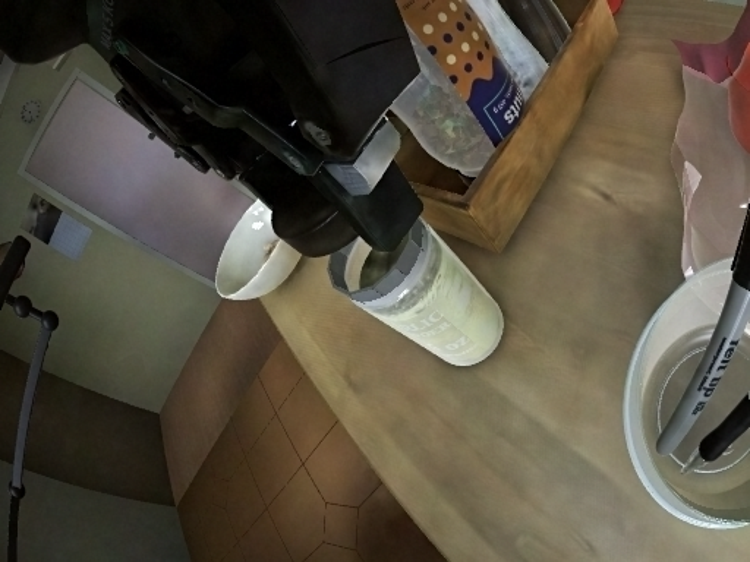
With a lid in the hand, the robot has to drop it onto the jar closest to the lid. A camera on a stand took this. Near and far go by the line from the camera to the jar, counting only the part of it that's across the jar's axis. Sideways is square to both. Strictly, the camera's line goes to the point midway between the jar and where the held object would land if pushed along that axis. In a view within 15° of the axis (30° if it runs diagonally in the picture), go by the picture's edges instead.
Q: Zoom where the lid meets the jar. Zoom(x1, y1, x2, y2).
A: zoom(260, 60, 530, 330)
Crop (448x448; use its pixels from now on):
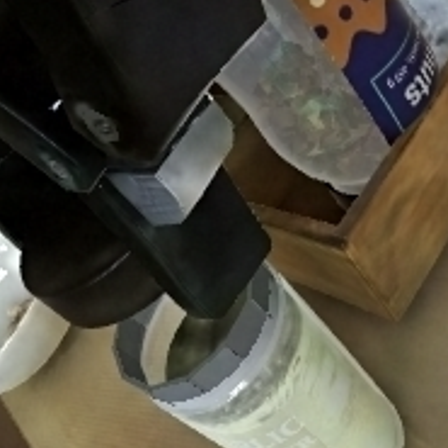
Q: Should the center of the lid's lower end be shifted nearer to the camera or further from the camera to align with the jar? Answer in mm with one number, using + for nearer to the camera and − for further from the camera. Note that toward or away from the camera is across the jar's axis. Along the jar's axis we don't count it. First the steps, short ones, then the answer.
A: Leading end at (134, 230), jar at (177, 305)
Gap along the axis ≈ 23.0 mm
Pushed straight on, it lands at (197, 282)
Its miss has a component of 0.6 px nearer to the camera
Scale that way ≈ 2.37 px/mm
Offset = 0.6 / 2.37 = 0.3 mm
=> -0.3
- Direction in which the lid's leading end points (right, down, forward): [0.58, 0.45, 0.68]
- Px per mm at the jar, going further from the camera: 2.4
